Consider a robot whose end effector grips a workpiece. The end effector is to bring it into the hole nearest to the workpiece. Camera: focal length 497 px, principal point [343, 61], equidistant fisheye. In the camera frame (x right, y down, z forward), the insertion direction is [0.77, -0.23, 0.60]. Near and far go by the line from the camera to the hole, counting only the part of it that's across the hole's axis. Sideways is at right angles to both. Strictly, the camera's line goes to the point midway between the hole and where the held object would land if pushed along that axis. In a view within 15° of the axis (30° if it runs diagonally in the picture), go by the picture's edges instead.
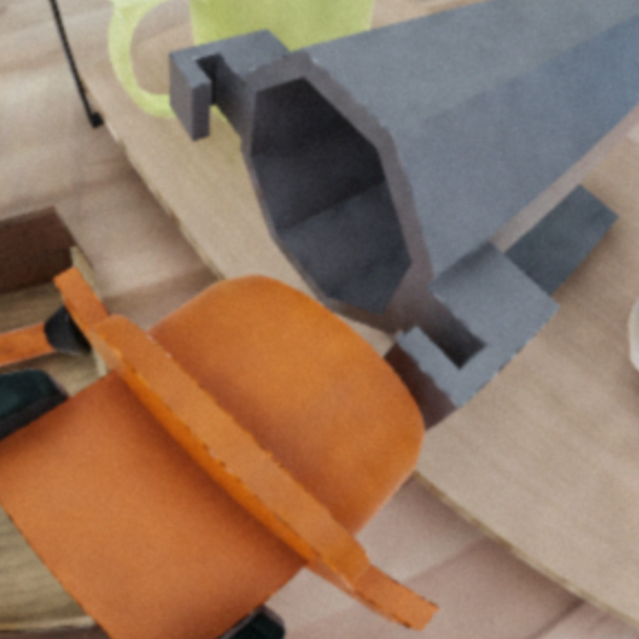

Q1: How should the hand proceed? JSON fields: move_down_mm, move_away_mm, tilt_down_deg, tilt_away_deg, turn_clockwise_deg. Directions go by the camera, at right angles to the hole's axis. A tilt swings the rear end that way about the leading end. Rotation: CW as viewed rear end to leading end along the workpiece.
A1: {"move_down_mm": -23.4, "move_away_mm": 1.9, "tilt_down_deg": -10, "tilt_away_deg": 5, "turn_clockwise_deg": 0}
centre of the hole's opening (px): [315, 201]
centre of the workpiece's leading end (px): [319, 371]
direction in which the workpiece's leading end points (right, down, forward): [0.63, -0.32, 0.71]
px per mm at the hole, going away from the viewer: 2.9
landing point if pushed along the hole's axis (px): [395, 321]
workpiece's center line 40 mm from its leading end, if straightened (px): [61, 496]
